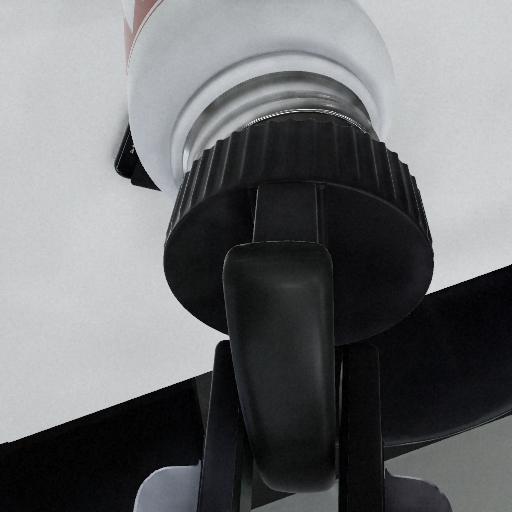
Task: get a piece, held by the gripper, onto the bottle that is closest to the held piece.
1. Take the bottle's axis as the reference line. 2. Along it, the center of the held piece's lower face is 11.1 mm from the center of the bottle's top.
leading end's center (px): (296, 218)
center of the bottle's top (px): (288, 192)
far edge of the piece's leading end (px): (319, 289)
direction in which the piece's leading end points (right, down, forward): [0.06, -0.76, 0.65]
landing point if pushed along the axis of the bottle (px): (288, 192)
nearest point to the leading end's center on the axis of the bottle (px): (297, 218)
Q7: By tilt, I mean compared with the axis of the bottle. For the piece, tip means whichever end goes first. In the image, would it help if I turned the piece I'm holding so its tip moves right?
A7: No
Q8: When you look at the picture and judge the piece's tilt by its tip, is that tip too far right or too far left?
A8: The tip is too far right.
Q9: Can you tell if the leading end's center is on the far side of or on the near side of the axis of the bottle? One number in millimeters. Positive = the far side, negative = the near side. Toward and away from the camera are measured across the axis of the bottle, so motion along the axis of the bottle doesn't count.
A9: -0.1
